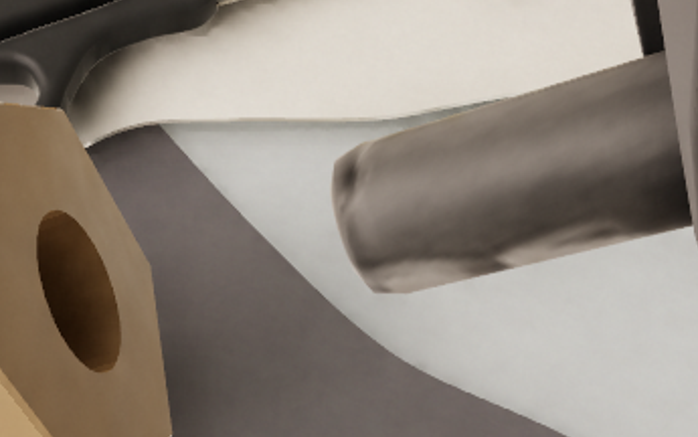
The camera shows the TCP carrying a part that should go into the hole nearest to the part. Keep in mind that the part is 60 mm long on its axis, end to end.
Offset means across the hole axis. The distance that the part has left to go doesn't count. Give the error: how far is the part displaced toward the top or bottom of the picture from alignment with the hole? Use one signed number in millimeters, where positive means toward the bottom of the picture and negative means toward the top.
+2 mm
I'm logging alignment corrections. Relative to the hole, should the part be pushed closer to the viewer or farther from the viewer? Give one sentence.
It should be pushed closer to the viewer.
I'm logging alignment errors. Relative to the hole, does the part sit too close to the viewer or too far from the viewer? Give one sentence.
It sits too far from the viewer.
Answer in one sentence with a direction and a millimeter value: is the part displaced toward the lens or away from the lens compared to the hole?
It is displaced 2 mm away from the lens.
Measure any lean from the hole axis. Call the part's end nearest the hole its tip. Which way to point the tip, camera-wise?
Toward the camera.
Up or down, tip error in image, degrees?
Up 2°
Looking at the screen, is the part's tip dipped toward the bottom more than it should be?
No
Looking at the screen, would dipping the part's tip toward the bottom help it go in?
Yes
